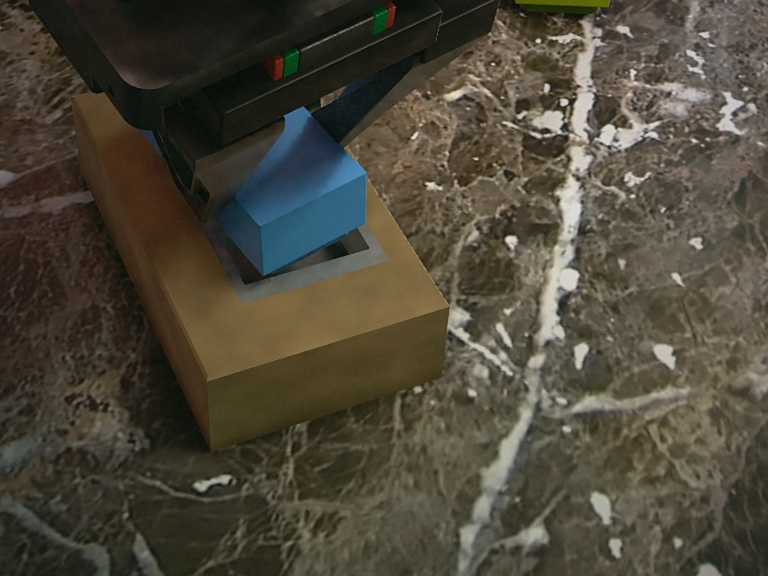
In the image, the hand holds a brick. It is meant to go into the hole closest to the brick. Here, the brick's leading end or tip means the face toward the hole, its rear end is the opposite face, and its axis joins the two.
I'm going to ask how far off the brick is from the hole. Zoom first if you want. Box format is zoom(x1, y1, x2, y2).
zoom(80, 0, 520, 440)
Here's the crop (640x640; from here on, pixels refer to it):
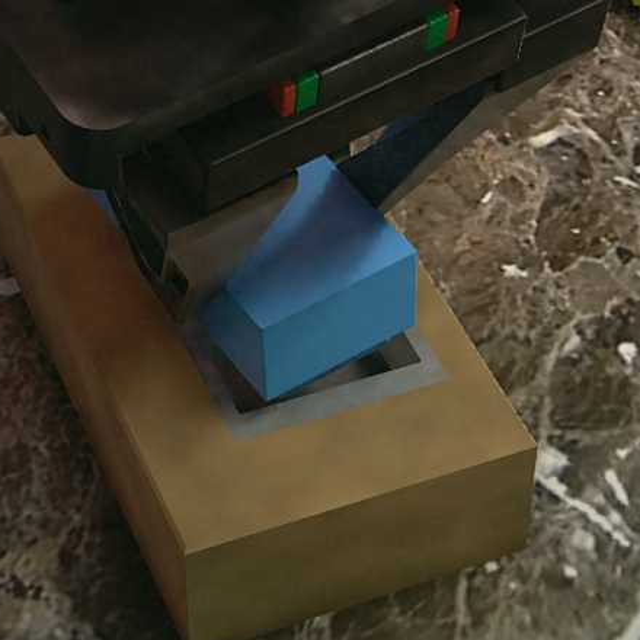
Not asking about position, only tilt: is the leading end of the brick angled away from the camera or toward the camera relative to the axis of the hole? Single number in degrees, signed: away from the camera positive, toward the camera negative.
4
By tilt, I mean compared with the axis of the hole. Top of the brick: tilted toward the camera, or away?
Toward
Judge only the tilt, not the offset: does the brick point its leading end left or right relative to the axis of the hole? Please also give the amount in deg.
Right, 2°
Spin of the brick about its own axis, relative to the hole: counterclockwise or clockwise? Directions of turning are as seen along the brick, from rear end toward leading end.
Counterclockwise
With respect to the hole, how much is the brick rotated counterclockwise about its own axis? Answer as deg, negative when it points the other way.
11
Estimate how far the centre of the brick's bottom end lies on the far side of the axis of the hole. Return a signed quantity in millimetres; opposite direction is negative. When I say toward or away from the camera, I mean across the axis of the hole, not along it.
-3.3
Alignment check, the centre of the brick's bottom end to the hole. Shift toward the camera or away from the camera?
Away
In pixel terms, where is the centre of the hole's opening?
(262, 266)
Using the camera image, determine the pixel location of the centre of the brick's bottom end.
(246, 271)
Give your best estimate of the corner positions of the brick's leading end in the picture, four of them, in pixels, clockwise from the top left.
(102, 206), (223, 149), (397, 340), (271, 405)
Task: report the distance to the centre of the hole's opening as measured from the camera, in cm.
41.1 cm
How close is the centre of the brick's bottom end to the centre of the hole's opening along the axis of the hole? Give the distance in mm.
1.8 mm
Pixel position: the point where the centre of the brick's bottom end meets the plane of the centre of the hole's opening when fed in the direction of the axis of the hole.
(246, 278)
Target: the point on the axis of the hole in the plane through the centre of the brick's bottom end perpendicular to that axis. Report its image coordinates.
(262, 259)
